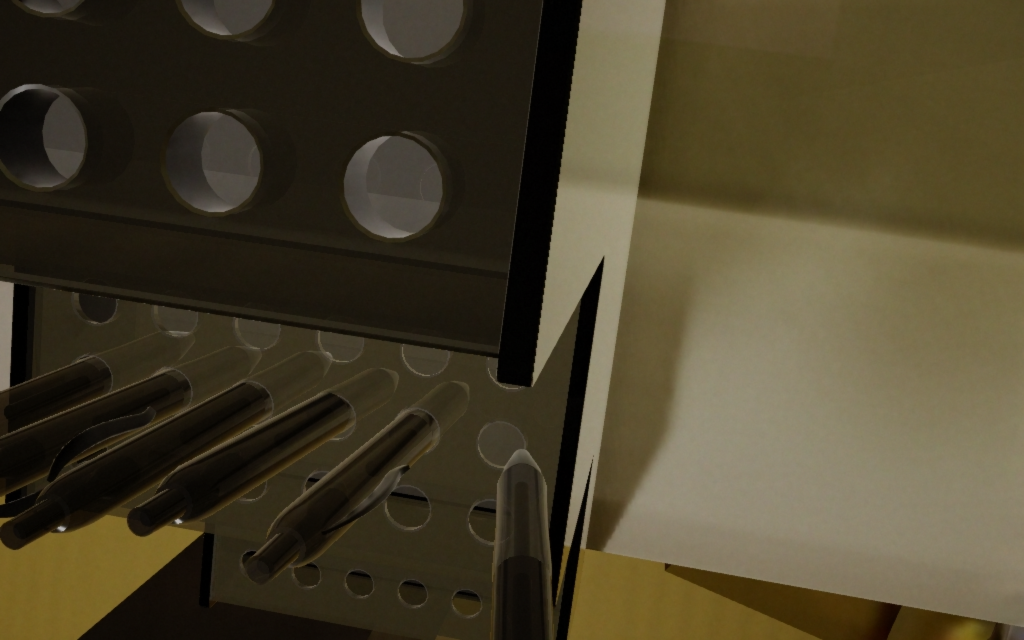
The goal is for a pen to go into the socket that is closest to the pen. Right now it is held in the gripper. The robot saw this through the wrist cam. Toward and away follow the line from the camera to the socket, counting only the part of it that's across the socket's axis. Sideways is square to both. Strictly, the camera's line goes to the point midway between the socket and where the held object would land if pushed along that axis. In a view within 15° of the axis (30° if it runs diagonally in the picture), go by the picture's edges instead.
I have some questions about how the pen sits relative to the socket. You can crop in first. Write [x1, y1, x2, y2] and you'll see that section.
[440, 380, 610, 550]
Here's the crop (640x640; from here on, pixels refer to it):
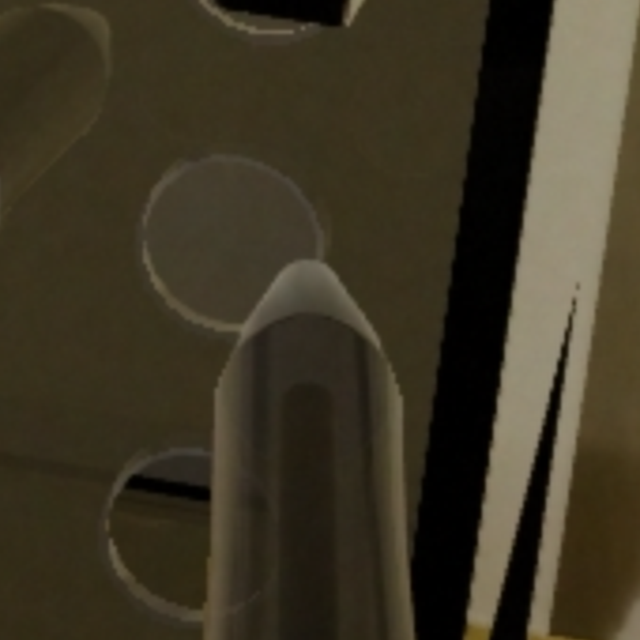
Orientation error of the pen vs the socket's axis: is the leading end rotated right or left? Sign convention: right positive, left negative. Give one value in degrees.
-10
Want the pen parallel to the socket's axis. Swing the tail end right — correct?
No
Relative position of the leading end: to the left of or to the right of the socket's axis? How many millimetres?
Right, 5.2 mm
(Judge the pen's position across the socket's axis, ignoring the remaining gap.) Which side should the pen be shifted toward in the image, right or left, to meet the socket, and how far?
Left, 5.2 mm
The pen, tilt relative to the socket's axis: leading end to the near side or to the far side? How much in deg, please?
Near side, 4°
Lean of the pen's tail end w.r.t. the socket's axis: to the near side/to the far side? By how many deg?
Far side, 4°
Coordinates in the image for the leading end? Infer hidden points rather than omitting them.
(307, 281)
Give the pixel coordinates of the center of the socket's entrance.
(229, 248)
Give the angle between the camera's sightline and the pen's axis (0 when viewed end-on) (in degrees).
24°
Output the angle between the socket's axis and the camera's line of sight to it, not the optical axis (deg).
18°
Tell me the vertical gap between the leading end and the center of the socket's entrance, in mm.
6.3 mm
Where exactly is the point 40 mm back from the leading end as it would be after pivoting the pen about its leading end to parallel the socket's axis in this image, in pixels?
(206, 498)
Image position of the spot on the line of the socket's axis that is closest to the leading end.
(213, 276)
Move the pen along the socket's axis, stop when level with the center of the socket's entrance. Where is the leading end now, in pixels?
(320, 253)
